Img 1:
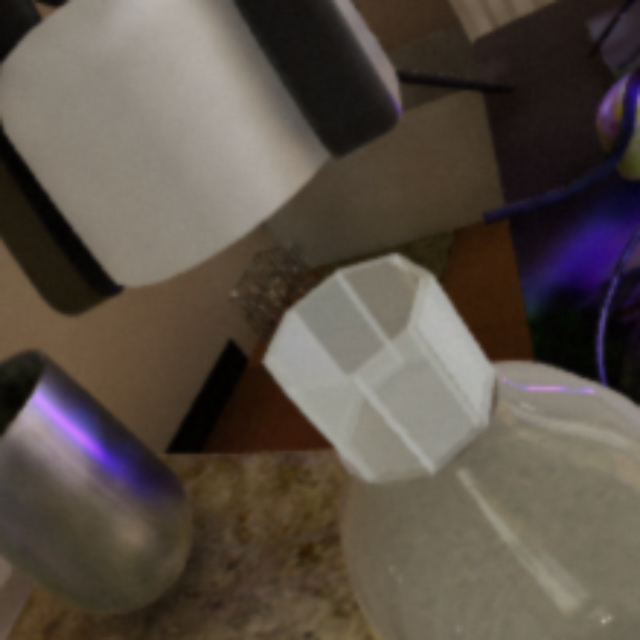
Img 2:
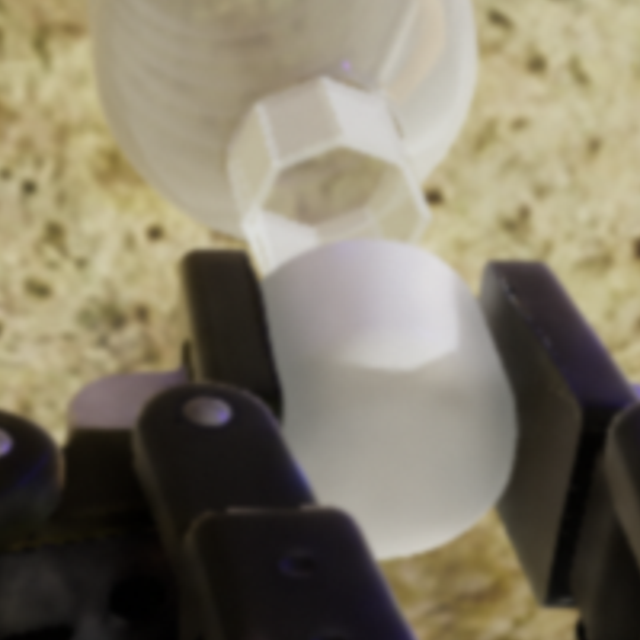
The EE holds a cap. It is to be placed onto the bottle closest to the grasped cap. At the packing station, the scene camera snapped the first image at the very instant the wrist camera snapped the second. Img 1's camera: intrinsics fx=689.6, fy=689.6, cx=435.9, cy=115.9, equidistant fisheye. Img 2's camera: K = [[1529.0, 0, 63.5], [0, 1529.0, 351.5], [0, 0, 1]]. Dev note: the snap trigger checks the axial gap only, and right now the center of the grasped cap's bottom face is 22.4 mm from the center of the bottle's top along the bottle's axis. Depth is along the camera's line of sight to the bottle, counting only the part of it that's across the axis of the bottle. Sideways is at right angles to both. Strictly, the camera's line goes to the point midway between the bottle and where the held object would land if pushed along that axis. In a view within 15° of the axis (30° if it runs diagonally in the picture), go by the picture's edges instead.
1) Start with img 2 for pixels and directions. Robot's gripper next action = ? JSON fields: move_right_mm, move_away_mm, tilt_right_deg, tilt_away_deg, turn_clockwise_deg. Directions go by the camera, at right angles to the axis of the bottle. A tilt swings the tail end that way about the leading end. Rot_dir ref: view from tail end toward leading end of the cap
{"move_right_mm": 2.4, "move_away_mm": -4.1, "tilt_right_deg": 1, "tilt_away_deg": 1, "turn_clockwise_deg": 0}
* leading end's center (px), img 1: (224, 191)
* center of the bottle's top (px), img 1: (344, 319)
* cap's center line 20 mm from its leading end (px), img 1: (110, 22)
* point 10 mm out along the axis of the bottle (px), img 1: (298, 257)
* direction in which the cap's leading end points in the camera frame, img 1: [0.47, 0.81, 0.34]
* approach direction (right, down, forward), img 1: [0.45, 0.82, 0.35]
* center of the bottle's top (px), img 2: (336, 222)
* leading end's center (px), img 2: (355, 350)
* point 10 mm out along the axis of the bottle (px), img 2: (349, 261)
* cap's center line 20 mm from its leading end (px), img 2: (384, 453)
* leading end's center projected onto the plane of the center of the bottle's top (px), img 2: (326, 255)
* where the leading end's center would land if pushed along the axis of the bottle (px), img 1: (339, 346)

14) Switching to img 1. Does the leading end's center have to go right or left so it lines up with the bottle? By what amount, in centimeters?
right, 0.23 cm

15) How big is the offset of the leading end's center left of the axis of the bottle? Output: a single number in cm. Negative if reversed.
0.23
